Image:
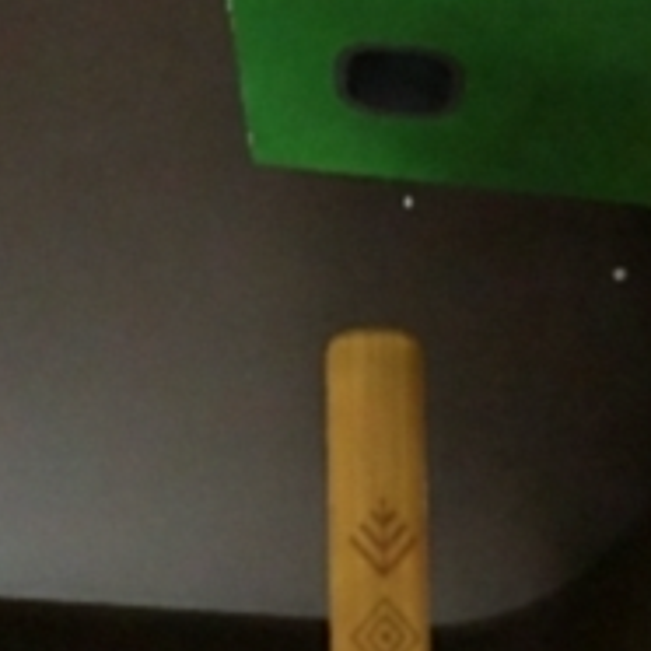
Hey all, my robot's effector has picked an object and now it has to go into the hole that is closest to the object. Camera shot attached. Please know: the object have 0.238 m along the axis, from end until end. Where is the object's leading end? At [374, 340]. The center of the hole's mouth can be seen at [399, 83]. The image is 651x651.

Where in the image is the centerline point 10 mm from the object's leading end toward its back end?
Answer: [377, 475]
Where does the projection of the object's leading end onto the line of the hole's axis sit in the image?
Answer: [373, 325]
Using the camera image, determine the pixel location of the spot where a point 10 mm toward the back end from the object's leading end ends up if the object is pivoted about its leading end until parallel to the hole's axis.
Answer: [360, 474]
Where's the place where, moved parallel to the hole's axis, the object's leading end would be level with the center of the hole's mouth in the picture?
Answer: [399, 104]
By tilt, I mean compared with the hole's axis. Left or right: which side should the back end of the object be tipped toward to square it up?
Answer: Left
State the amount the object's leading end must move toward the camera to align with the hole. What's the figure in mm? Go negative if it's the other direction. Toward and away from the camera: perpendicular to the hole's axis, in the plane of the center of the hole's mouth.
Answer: 2.9
